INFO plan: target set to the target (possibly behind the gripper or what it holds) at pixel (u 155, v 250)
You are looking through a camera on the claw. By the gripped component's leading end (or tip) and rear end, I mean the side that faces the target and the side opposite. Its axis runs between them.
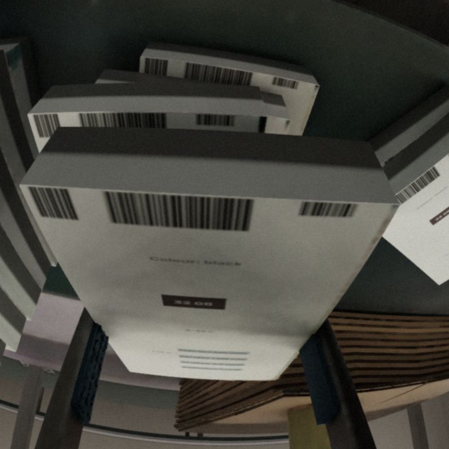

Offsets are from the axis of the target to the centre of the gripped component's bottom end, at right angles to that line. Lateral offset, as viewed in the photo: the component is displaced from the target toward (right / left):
Right
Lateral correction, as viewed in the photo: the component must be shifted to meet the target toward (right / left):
Left
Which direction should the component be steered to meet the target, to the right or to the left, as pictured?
It should be steered to the left.
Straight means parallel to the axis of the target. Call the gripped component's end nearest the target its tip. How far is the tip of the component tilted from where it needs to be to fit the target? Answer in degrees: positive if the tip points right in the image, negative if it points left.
+1.7°
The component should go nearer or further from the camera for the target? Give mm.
Further, 11.0 mm.
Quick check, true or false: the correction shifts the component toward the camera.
False
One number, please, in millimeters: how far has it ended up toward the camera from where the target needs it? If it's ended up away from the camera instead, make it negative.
+11.0 mm
